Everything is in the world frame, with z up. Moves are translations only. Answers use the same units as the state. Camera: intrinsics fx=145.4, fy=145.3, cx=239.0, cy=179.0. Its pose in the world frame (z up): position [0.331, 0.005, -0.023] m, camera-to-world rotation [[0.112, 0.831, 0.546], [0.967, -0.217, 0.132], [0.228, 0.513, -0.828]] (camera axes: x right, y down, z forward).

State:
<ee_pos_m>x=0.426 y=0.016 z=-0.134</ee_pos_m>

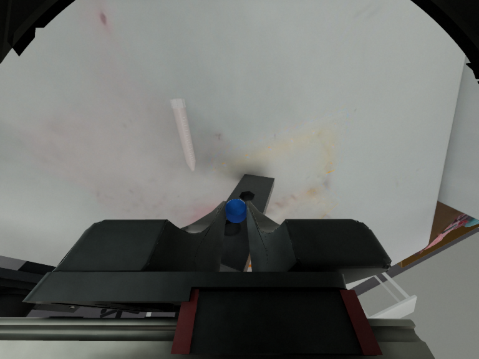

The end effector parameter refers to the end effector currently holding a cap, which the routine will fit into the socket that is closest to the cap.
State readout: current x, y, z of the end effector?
x=0.426 y=0.016 z=-0.134
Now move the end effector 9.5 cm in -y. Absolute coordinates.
x=0.426 y=-0.079 z=-0.134
